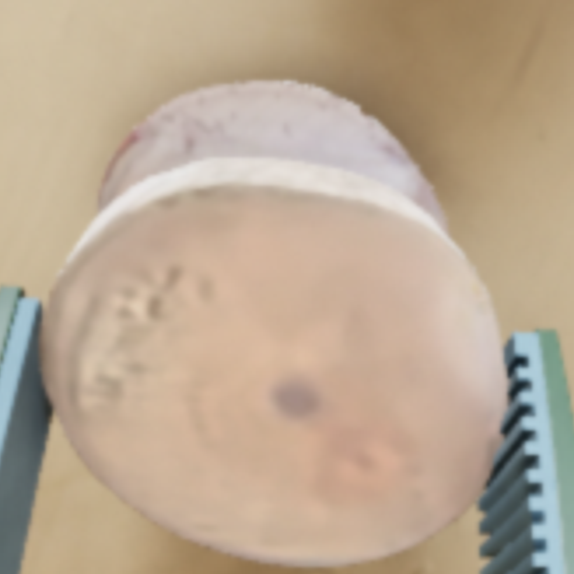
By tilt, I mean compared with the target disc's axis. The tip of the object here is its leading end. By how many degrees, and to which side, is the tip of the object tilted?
9° to the left

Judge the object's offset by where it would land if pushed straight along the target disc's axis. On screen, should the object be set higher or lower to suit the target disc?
higher

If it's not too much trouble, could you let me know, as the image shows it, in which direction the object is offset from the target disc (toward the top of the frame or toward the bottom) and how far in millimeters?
Toward the bottom of the frame, 9.6 mm

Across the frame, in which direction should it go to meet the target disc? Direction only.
left
